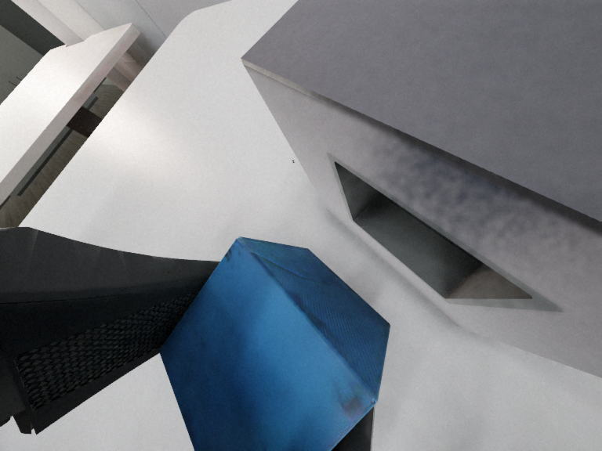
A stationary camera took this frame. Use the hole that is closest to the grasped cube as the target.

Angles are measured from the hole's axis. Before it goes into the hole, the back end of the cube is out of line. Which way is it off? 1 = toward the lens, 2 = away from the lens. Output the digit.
2

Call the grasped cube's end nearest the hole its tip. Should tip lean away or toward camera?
away

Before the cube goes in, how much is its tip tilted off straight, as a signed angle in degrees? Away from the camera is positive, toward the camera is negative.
-10°

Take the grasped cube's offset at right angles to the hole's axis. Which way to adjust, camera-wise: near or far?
Far.

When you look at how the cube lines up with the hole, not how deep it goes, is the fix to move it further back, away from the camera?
Yes

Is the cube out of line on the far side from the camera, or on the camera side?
On the camera side, 2.9 mm.

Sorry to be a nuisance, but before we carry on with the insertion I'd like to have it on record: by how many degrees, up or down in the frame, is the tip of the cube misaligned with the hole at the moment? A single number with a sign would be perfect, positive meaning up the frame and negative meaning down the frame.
+6°

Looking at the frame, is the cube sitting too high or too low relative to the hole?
Too high

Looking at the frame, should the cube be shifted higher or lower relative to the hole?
Lower

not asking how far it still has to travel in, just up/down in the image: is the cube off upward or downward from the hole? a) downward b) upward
b
